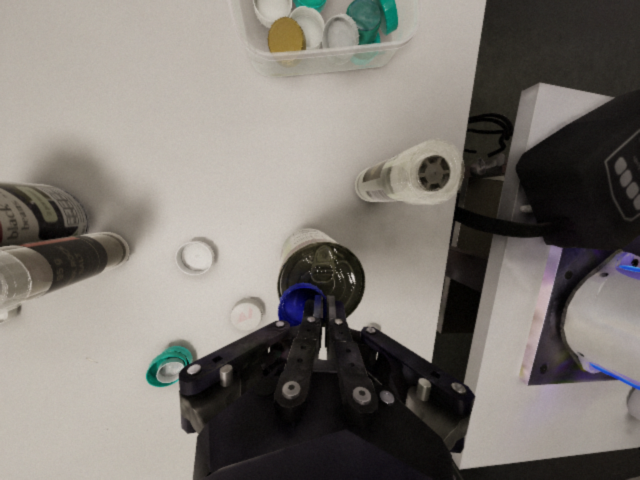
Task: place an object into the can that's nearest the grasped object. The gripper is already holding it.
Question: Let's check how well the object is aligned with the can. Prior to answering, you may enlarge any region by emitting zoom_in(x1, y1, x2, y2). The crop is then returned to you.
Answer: zoom_in(160, 200, 390, 430)
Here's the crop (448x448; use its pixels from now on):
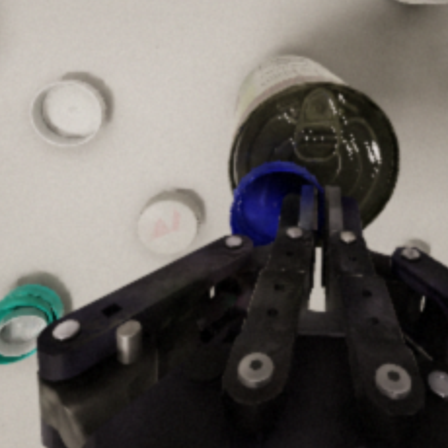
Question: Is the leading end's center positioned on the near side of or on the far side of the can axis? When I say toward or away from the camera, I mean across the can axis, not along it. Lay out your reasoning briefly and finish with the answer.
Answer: Leading end at (277, 203), can at (316, 167)
Gap along the axis ≈ 1.6 mm
Pushed straight in, it lands at (277, 202)
Its miss has a component of 20.3 px to the far side
Scale that way ≈ 2.19 px/mm
Offset = 20.3 / 2.19 = 9.3 mm
Final answer: Far side
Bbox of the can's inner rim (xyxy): [230, 83, 398, 245]
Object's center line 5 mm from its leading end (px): (278, 209)
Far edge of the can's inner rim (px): (339, 241)
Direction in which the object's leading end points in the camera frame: [-0.16, -0.16, 0.97]
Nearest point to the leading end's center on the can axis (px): (317, 168)
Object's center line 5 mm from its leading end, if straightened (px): (278, 209)
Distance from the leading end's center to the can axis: 22.5 mm
